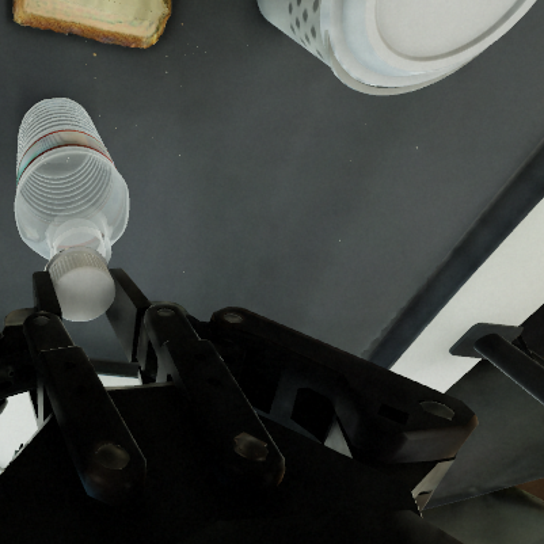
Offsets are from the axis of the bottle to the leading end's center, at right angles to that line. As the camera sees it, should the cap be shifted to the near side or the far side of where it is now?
the near side

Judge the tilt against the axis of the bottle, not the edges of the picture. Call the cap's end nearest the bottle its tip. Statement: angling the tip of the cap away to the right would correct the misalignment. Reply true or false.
true

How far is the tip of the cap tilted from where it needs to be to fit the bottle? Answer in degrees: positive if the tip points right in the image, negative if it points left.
-6°

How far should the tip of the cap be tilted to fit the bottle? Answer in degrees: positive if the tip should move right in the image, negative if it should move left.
+6°

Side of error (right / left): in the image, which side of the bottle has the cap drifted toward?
Left

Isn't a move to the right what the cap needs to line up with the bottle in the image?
Yes
